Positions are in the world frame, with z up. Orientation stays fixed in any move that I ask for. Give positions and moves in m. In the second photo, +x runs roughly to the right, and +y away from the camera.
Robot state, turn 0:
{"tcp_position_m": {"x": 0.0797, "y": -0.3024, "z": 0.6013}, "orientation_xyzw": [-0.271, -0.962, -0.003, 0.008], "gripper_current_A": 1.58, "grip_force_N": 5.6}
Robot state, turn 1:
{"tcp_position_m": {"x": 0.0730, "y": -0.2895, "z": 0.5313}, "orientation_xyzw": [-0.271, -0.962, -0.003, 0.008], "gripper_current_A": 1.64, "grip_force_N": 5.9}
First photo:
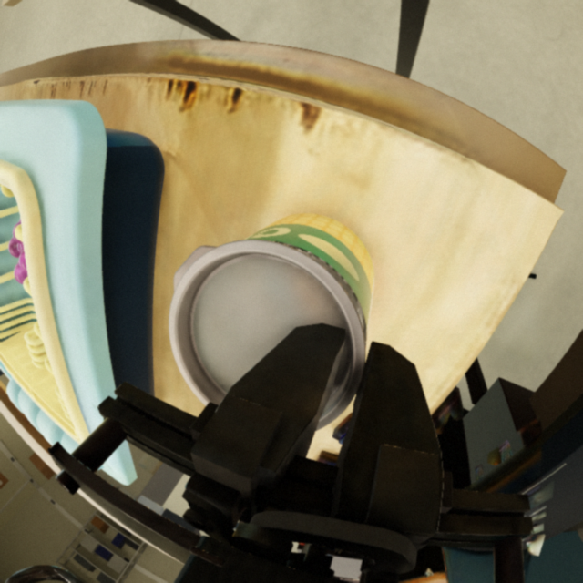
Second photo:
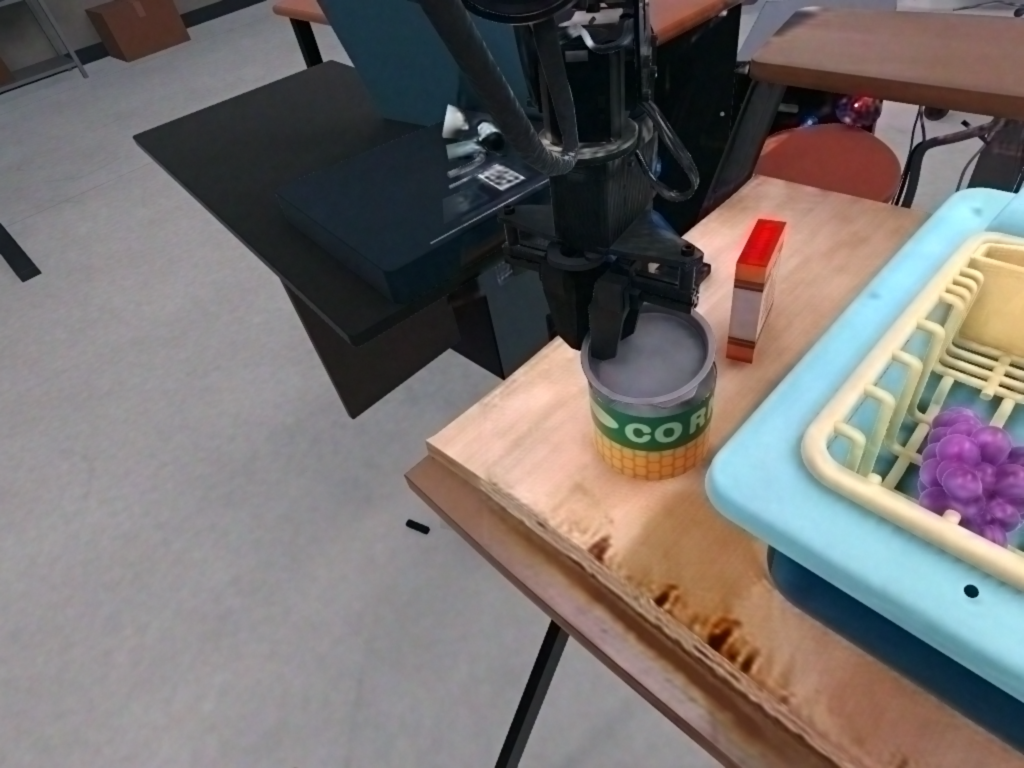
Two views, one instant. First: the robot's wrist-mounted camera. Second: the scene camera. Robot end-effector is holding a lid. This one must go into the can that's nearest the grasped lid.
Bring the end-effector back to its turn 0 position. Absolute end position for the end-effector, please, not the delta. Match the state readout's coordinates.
{"x": 0.0797, "y": -0.3024, "z": 0.6013}

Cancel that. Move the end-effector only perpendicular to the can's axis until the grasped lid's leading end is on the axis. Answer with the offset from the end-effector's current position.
{"x": 0.0018, "y": 0.0017, "z": 0.0000}
